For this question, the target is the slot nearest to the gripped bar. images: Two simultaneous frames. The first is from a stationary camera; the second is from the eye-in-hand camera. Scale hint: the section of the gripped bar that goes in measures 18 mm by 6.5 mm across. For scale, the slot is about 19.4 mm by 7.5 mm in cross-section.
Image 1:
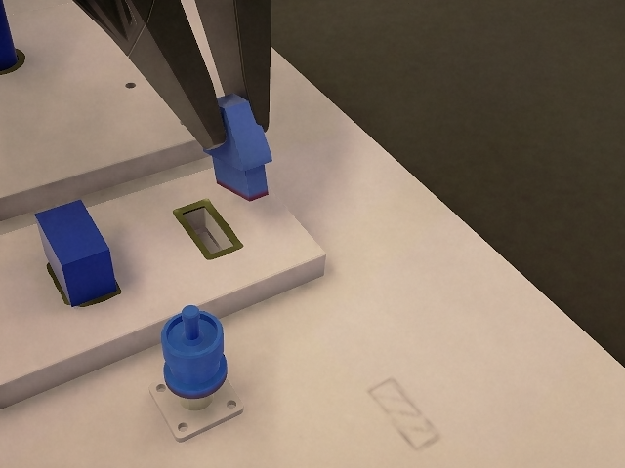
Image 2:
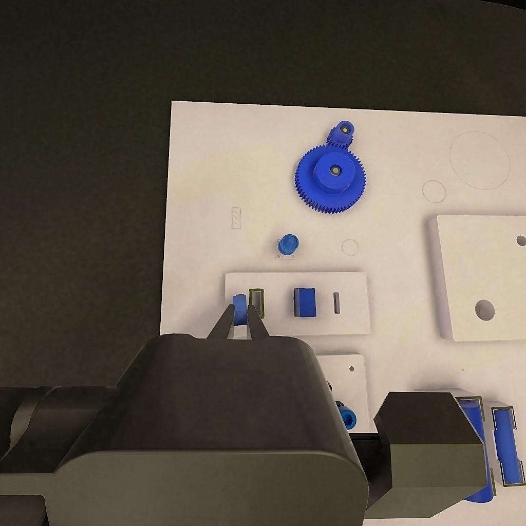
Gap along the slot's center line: 8.8 mm
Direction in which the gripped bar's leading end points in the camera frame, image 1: [0.08, 0.88, 0.47]
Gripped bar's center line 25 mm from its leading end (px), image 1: (230, 104)
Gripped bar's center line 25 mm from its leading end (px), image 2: (240, 317)
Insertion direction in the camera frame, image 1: [-0.06, 0.73, 0.68]
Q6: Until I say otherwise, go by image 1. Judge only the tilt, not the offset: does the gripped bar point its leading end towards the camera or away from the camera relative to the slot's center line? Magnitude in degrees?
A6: Towards, 16.0 degrees
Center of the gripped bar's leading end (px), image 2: (241, 305)
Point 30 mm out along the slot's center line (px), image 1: (203, 143)
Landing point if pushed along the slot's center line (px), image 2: (241, 305)
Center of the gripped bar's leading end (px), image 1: (241, 189)
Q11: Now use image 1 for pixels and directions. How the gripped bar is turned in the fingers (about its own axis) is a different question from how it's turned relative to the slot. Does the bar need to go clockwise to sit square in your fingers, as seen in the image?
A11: Yes
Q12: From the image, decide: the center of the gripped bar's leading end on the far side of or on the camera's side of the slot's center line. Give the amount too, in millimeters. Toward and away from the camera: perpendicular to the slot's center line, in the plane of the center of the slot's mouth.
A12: Far side, 6.9 mm
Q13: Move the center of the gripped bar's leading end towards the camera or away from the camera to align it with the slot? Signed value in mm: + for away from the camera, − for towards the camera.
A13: -6.9
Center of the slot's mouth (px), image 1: (207, 228)
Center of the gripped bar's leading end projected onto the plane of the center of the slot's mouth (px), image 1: (242, 212)
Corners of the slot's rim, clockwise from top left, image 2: (251, 291), (261, 291), (261, 315), (252, 316)
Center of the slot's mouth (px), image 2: (256, 303)
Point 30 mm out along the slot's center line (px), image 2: (258, 302)
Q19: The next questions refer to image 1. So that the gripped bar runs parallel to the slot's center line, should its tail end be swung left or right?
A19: Right
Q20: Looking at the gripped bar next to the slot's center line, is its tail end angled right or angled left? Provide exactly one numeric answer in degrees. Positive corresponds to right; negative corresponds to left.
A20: -6.4
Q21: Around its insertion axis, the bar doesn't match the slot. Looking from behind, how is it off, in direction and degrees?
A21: Counter-clockwise by 5.5°
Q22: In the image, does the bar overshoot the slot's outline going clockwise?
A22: No.
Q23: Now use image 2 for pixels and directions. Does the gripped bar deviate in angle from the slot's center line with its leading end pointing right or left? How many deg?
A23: Right, 0.9 degrees
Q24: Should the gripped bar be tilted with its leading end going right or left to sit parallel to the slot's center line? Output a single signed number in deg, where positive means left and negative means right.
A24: 0.9
